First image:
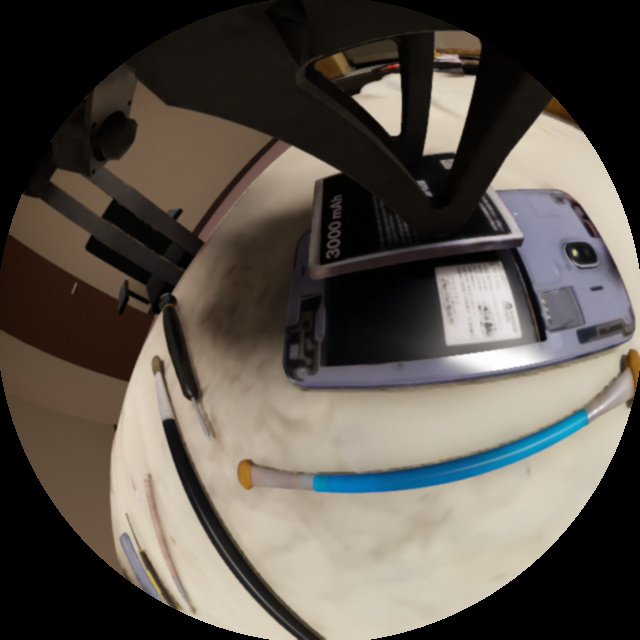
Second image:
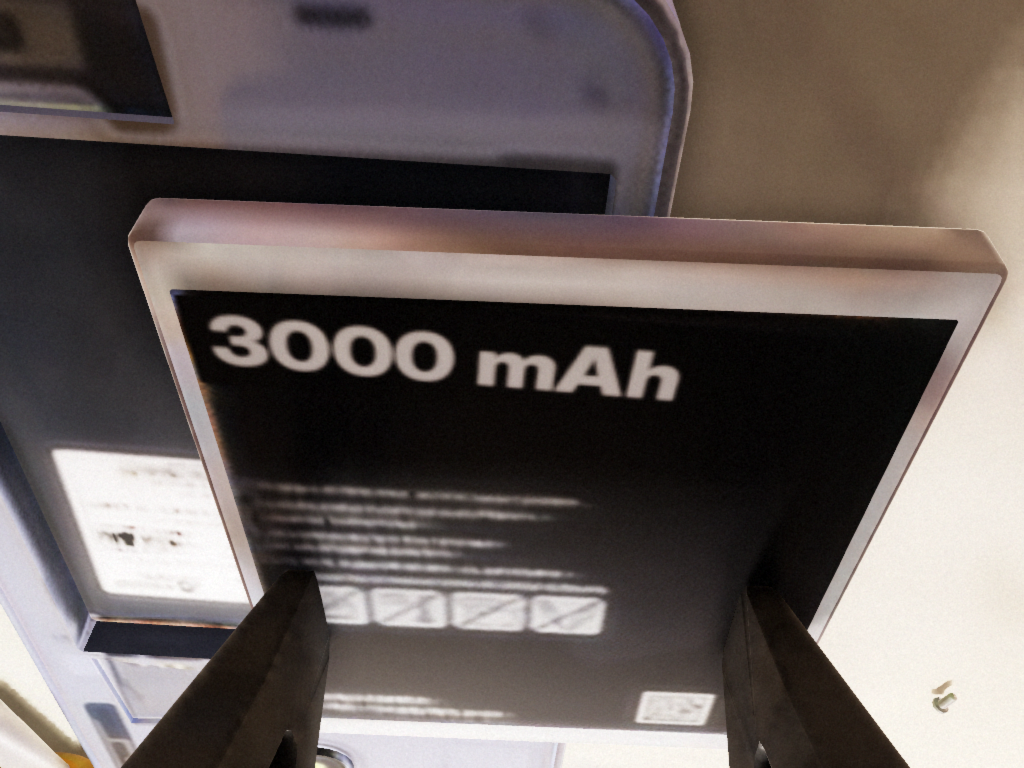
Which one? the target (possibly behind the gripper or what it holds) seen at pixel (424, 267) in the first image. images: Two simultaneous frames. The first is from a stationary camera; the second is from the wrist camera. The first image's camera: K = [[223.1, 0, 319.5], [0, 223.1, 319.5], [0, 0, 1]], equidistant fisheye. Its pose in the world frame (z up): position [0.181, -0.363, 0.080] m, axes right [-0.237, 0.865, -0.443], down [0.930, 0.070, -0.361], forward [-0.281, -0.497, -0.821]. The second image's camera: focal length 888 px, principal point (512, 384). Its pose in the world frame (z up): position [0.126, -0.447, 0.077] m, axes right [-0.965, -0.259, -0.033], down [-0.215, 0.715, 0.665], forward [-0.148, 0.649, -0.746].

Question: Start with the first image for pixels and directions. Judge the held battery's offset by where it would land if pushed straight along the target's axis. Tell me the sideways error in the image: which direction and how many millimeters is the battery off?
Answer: Left, 3 mm
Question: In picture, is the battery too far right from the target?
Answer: No
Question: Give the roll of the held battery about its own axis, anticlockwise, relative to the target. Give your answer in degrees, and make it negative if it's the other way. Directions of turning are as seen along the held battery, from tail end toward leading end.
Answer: 1.6
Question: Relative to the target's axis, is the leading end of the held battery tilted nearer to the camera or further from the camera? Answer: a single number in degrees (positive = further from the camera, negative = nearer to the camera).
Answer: -0.3
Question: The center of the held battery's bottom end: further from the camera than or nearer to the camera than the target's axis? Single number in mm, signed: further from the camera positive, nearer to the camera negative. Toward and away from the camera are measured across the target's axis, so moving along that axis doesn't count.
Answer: 29
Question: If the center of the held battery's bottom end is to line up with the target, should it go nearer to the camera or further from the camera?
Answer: Nearer
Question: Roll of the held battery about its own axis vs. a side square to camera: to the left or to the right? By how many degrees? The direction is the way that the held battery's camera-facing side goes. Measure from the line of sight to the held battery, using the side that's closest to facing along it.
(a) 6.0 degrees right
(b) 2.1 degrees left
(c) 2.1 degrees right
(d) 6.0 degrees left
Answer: a
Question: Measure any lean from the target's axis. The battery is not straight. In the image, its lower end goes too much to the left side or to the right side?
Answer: left
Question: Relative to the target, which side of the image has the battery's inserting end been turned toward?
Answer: Left
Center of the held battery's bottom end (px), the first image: (403, 202)
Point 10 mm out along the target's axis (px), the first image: (422, 250)
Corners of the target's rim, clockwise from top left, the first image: (327, 228), (488, 197), (548, 341), (320, 367)
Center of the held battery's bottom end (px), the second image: (541, 532)
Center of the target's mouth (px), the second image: (277, 475)
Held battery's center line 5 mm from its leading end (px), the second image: (541, 572)
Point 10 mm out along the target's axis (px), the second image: (255, 547)
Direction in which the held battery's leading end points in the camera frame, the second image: [0.03, -0.70, 0.72]
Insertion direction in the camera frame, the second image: [0.03, -0.66, 0.75]
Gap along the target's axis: 7 mm
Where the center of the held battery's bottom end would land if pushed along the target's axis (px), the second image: (542, 482)
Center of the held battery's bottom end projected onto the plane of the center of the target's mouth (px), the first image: (406, 214)
